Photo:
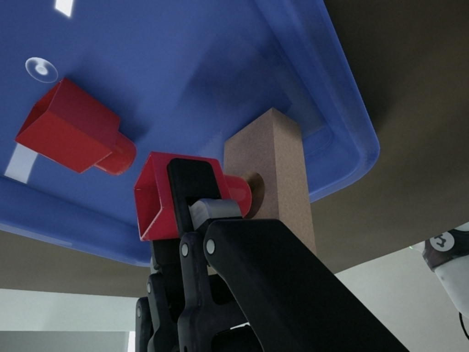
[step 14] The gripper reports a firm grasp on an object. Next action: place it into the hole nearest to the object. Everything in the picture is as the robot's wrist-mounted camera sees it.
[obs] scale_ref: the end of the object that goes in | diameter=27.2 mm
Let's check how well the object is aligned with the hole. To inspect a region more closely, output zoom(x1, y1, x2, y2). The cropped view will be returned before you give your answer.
zoom(50, 70, 270, 290)
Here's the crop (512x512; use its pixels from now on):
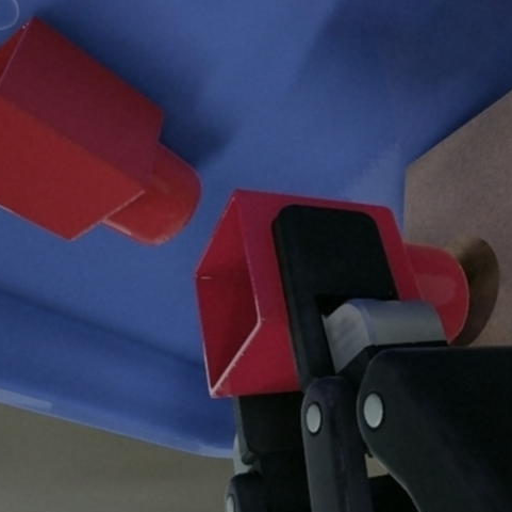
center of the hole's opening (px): (456, 293)
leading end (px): (443, 298)
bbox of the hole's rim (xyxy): [418, 236, 499, 353]
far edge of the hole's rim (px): (423, 282)
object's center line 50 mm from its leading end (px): (255, 295)
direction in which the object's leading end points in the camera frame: [0.80, 0.06, 0.60]
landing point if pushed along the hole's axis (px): (455, 302)

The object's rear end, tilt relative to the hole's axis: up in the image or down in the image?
down

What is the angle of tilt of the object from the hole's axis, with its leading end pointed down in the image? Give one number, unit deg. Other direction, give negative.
-14

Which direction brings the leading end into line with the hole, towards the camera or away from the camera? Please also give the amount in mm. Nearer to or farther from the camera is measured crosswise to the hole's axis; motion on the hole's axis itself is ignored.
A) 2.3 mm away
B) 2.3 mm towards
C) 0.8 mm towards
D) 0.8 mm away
D

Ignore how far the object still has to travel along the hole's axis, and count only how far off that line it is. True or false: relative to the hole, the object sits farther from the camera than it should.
False

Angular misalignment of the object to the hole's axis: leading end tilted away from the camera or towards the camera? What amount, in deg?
away, 3 degrees

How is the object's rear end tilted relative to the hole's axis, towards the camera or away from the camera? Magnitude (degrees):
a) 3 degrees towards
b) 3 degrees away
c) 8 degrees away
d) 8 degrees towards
a

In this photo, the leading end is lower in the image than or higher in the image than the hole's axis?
lower

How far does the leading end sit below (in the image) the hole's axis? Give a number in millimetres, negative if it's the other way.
2.2
